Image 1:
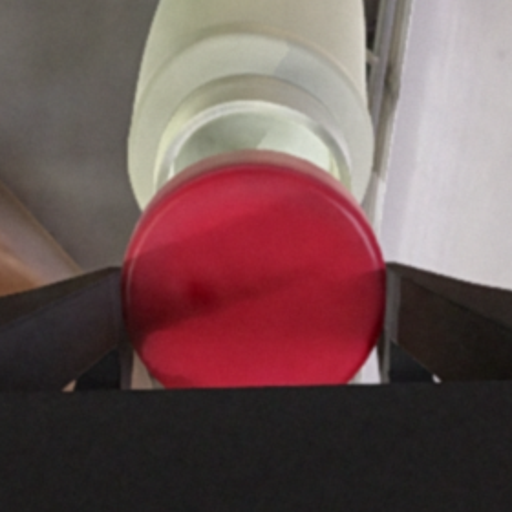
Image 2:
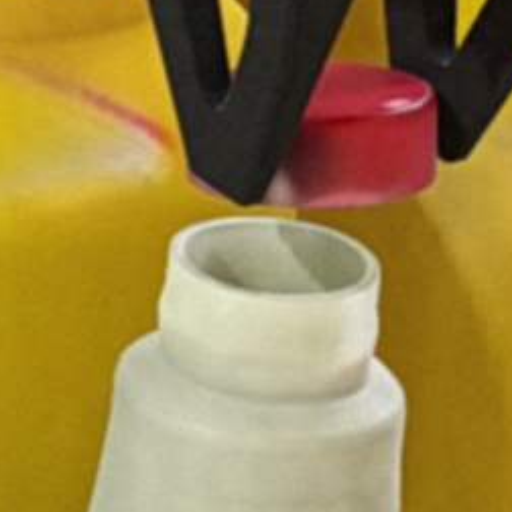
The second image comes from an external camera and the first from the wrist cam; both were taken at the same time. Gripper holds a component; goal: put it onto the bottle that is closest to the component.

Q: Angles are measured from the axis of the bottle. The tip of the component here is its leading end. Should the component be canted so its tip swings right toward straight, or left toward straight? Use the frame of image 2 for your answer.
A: Left
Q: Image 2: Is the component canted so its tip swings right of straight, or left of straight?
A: Right
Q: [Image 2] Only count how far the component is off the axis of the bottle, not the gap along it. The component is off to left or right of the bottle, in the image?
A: Right
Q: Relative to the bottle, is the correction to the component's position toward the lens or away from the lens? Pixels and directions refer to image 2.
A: Away from the lens
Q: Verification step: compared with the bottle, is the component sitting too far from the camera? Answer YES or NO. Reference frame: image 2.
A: NO
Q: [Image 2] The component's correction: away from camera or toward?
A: Away from the camera.
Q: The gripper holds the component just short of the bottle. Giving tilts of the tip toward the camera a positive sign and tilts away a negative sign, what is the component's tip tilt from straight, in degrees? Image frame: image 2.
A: +6°
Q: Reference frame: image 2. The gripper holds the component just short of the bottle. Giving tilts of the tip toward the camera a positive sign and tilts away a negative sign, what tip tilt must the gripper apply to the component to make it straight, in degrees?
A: -6°
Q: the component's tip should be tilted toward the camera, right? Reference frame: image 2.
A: no
